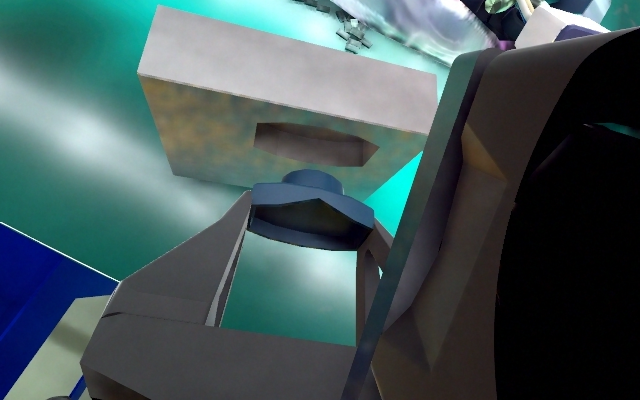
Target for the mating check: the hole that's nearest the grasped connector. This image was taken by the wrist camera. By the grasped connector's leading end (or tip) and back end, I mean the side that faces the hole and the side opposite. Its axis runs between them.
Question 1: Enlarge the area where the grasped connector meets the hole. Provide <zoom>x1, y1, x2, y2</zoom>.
<zoom>210, 70, 420, 280</zoom>
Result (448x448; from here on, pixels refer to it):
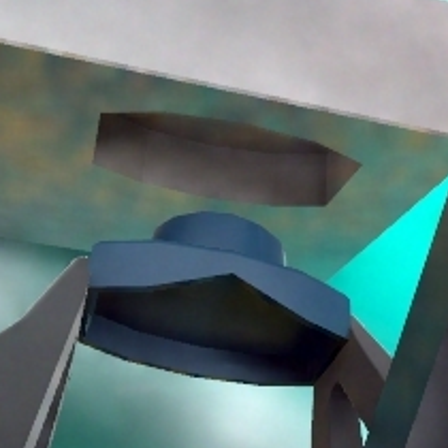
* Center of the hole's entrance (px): (223, 164)
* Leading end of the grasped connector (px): (218, 245)
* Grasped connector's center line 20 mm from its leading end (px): (211, 325)
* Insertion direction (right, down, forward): [0.08, -0.94, 0.34]
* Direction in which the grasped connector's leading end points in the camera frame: [0.06, -0.81, 0.59]
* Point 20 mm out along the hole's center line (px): (216, 249)

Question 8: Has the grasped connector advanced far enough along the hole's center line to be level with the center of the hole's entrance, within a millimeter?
No
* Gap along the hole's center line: 17.9 mm
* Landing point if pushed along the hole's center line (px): (225, 169)

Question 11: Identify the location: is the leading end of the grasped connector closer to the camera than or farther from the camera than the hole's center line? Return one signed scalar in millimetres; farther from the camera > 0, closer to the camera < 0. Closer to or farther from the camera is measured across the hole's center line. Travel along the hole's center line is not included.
+2.5

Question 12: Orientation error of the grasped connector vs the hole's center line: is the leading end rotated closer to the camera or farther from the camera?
Farther

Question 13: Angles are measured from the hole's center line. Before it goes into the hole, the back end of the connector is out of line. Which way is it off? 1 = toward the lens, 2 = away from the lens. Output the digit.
1
